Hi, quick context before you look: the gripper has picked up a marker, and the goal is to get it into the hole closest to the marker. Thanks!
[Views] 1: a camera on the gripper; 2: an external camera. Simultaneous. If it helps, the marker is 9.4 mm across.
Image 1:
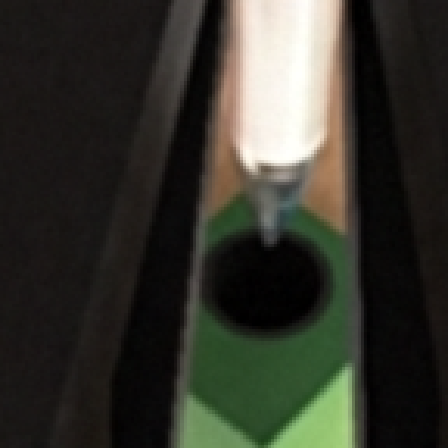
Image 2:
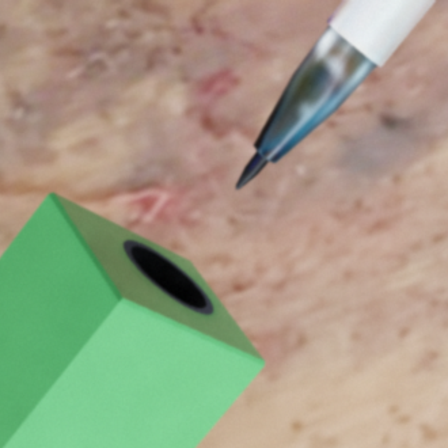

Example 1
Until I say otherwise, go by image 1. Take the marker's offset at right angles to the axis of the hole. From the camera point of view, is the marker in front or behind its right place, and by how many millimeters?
In front, 3.4 mm
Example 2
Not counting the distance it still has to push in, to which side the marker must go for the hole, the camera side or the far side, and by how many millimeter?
To the far side, 3.4 mm.
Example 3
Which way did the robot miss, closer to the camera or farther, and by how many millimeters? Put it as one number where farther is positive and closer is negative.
-3.4 mm
